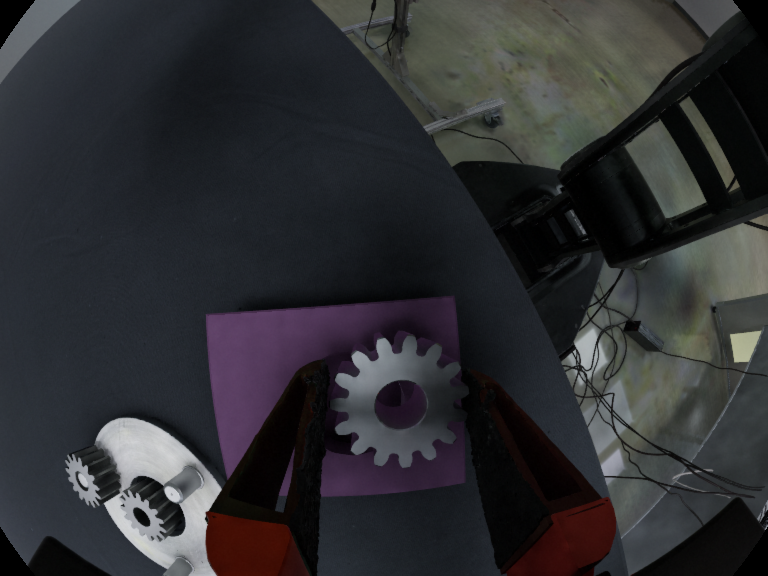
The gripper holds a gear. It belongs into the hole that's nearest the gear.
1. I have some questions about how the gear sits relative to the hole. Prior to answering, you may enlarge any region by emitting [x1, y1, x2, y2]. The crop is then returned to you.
[280, 160, 630, 510]
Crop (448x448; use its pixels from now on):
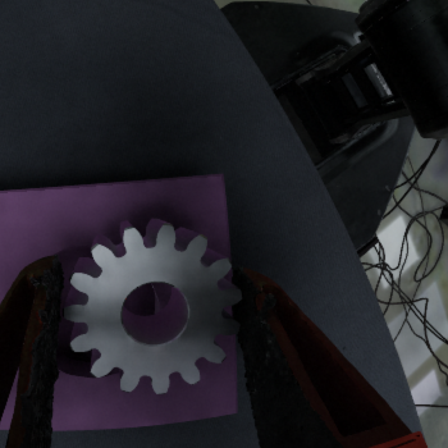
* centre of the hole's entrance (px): (89, 314)
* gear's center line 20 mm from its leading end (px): (153, 309)
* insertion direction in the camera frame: [-0.04, 0.13, 0.99]
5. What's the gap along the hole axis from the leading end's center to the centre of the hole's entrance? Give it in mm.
Can't tell exactly from nearly end-on: roughly 13 to 27 mm. A side view would settle it.
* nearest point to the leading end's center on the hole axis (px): (85, 327)
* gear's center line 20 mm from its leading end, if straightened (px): (150, 306)
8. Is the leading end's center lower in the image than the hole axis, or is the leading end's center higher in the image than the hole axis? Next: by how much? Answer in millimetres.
higher, 11.3 mm
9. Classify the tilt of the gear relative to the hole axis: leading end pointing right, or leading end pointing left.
left
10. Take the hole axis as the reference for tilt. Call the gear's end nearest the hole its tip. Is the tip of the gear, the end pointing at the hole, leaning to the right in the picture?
No
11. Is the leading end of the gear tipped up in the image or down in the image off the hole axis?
up
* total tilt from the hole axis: 3°
